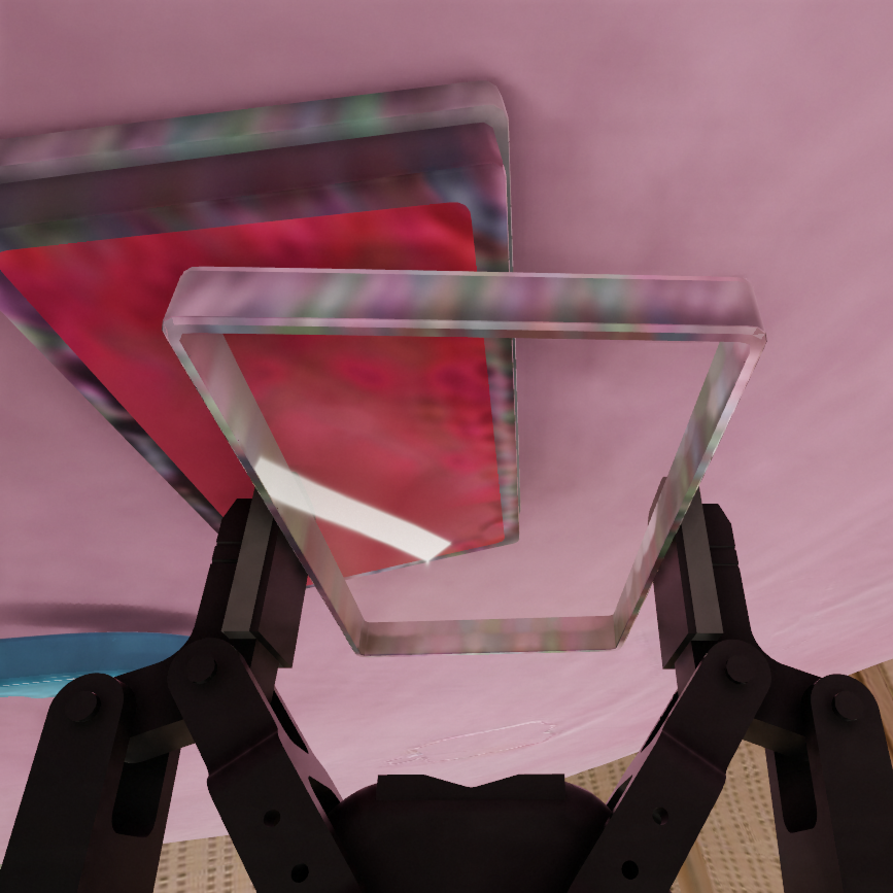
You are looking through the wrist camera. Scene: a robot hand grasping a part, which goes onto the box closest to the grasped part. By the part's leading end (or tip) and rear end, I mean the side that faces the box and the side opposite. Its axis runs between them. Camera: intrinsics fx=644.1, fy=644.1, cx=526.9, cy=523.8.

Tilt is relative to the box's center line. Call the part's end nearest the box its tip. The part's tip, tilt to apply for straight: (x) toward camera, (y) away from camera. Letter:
x
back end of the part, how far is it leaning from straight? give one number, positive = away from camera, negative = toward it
-2°
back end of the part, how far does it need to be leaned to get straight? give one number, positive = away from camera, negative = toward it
+2°
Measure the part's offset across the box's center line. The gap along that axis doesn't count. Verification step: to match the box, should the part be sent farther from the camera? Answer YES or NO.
NO
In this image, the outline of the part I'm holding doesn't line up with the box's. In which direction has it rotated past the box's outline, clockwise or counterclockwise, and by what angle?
Clockwise, 3°.
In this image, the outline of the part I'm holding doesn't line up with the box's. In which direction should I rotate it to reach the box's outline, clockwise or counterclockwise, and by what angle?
Counterclockwise, 3°.
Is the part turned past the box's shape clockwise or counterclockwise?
clockwise
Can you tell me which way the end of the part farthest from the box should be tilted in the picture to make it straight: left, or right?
Right
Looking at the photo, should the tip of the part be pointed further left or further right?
It should be pointed further left.
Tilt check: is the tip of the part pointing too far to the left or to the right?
right
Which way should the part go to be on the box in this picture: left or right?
left
